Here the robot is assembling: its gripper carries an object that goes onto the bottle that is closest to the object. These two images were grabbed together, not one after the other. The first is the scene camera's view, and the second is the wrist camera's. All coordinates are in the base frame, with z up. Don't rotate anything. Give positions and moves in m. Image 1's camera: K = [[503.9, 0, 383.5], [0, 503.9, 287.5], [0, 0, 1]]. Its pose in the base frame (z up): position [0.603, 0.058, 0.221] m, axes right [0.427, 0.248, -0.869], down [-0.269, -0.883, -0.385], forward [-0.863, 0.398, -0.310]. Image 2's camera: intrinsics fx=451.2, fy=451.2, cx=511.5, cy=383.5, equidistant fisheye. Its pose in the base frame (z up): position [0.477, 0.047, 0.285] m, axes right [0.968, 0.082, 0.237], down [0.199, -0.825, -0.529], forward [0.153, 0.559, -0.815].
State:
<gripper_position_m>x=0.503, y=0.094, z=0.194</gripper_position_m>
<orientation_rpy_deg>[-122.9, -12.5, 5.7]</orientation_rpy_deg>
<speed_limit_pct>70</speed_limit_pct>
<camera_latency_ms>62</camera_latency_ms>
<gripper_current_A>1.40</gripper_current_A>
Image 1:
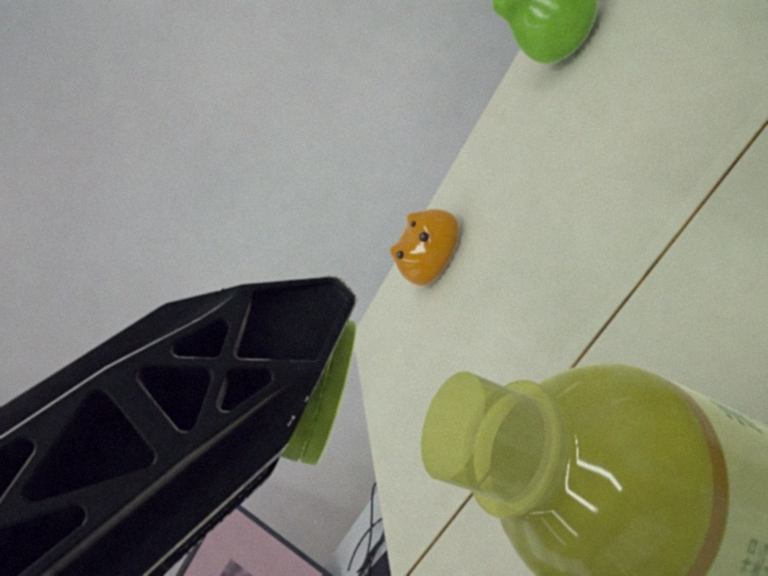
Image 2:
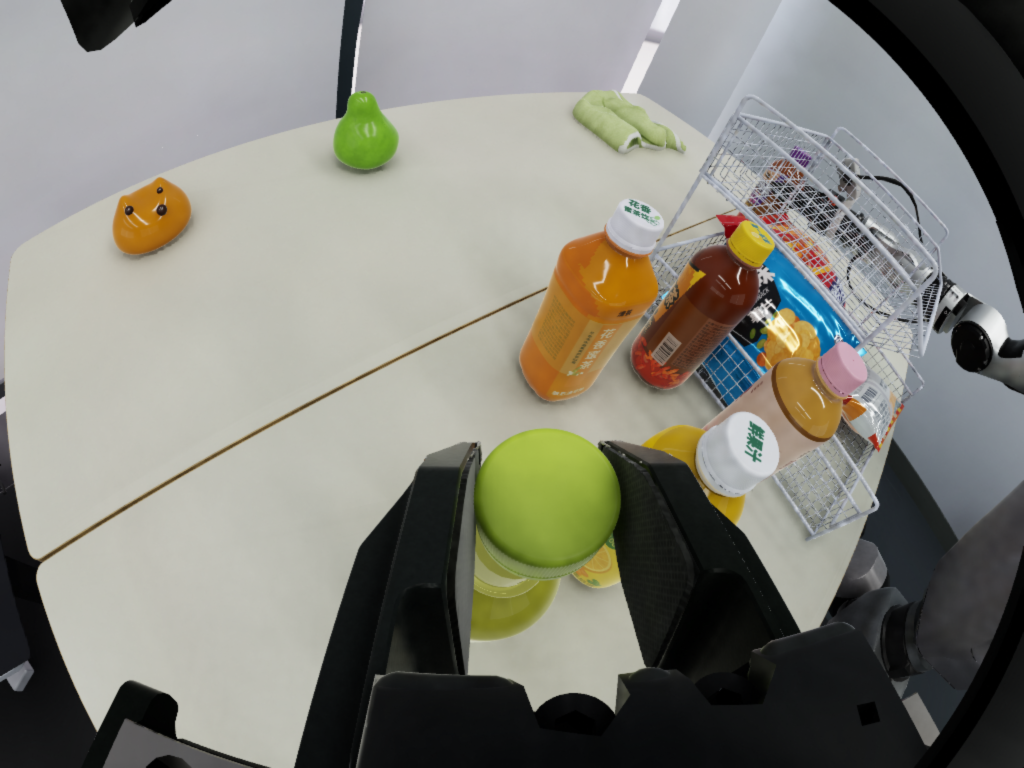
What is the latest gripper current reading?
1.40 A

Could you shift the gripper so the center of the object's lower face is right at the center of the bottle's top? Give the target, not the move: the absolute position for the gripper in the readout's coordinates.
x=0.503, y=0.096, z=0.167
